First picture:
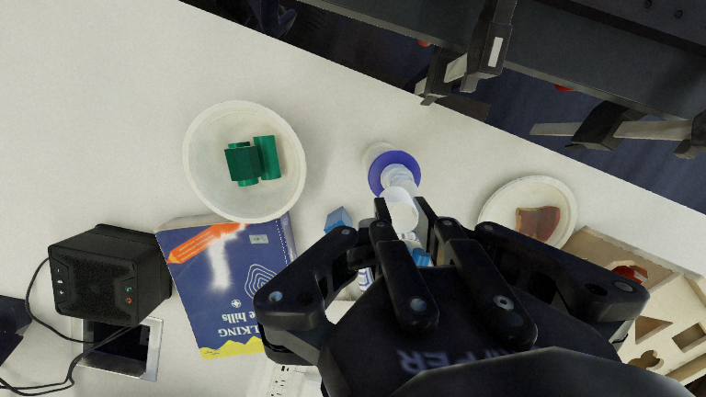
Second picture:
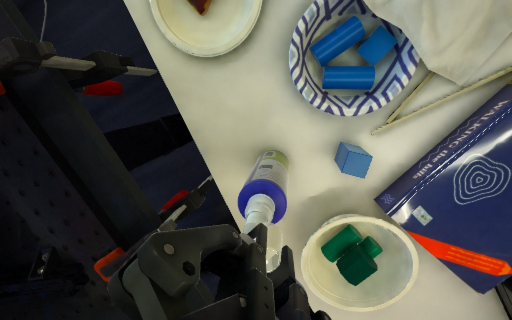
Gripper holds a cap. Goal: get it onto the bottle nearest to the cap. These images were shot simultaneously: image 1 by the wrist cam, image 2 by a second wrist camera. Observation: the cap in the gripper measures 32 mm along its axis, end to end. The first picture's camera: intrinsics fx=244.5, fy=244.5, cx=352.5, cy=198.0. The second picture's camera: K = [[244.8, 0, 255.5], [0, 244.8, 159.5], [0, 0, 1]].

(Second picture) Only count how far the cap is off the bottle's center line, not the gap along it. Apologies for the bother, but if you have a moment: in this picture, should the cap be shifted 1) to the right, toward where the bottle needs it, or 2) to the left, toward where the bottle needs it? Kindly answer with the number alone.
2
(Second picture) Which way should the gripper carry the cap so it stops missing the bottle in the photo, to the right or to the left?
It should carry it to the left.
